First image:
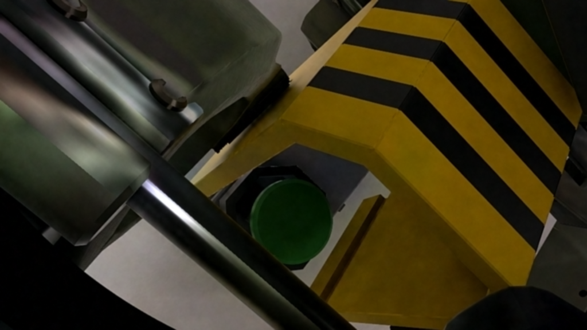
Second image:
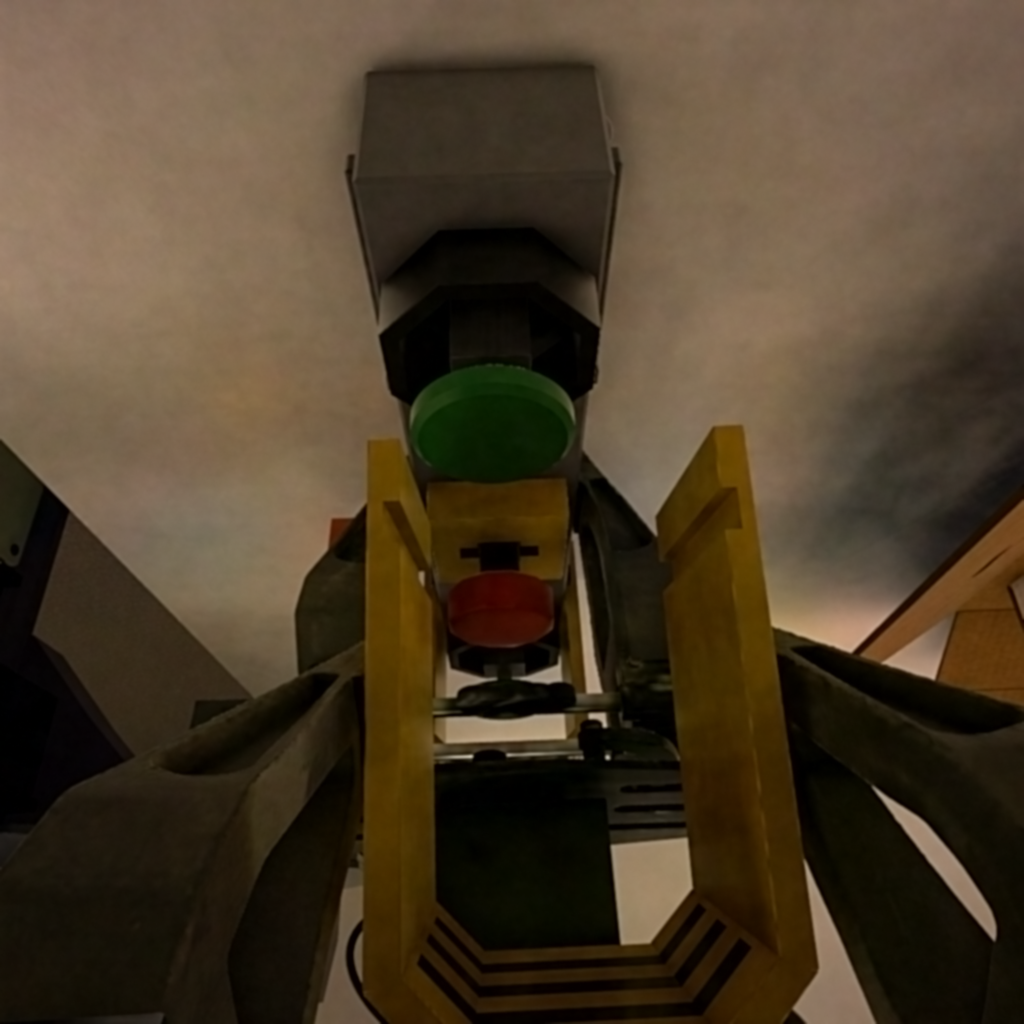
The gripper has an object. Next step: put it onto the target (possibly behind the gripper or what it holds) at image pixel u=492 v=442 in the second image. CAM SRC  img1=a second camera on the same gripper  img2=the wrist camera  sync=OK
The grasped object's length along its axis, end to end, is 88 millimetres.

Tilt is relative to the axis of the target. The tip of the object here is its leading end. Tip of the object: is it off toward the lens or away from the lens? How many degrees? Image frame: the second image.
Toward the lens, 14.4°

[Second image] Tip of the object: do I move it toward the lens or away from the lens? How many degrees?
Away from the lens, 14.4°

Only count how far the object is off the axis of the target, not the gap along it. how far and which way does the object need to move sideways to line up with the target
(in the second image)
10.2 mm left
